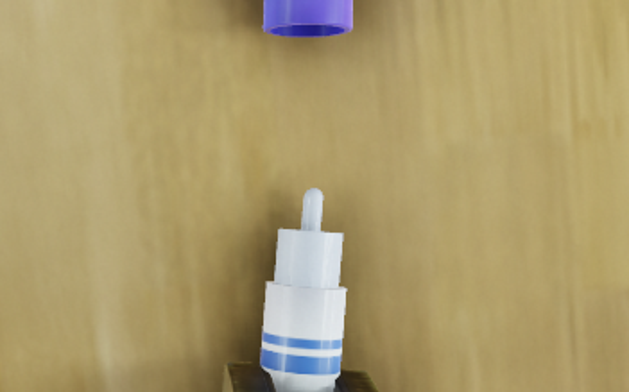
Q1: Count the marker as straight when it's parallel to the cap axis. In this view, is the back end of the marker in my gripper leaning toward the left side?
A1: Yes

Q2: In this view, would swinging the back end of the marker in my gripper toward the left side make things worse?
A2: Yes

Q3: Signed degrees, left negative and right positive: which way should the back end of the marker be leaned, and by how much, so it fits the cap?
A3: +3°

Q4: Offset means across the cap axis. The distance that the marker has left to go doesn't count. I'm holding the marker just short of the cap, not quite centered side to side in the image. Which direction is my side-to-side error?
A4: Rightward.

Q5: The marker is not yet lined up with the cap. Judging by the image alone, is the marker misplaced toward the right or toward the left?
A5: Toward the right

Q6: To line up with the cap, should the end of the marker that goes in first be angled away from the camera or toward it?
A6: toward

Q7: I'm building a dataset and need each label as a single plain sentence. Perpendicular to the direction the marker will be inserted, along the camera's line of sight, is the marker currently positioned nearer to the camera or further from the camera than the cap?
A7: It is positioned further from the camera.
